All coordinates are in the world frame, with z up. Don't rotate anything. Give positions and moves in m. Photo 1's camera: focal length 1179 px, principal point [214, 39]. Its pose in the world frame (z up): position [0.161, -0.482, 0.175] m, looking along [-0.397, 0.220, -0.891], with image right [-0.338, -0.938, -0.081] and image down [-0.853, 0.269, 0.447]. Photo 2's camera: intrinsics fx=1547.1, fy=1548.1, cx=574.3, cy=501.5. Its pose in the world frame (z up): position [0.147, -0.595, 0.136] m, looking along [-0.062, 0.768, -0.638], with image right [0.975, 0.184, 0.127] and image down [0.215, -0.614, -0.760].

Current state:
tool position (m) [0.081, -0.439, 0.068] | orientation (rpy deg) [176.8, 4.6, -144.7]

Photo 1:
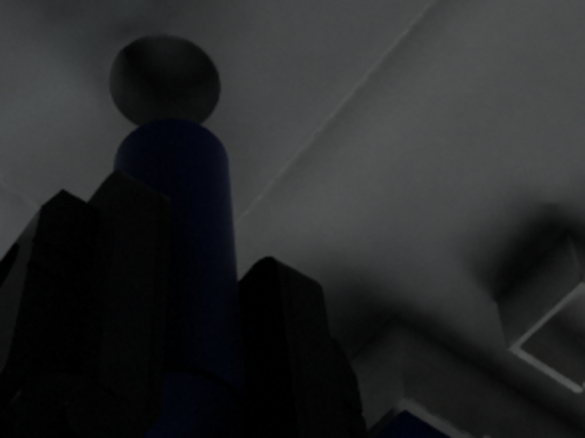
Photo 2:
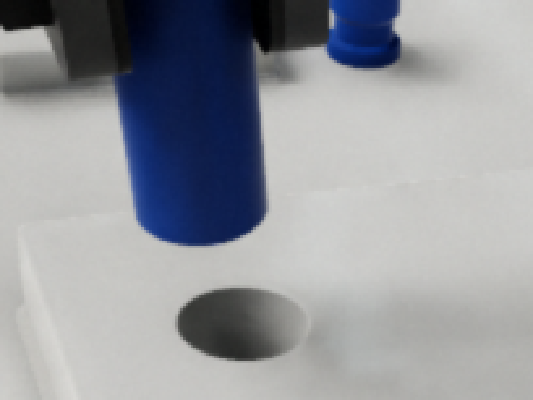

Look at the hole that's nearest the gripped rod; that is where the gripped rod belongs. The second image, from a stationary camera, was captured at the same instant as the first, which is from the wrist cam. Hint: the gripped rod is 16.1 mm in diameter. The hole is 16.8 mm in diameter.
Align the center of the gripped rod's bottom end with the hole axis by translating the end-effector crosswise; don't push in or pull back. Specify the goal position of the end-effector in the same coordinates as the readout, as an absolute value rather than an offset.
[0.086, -0.438, 0.068]
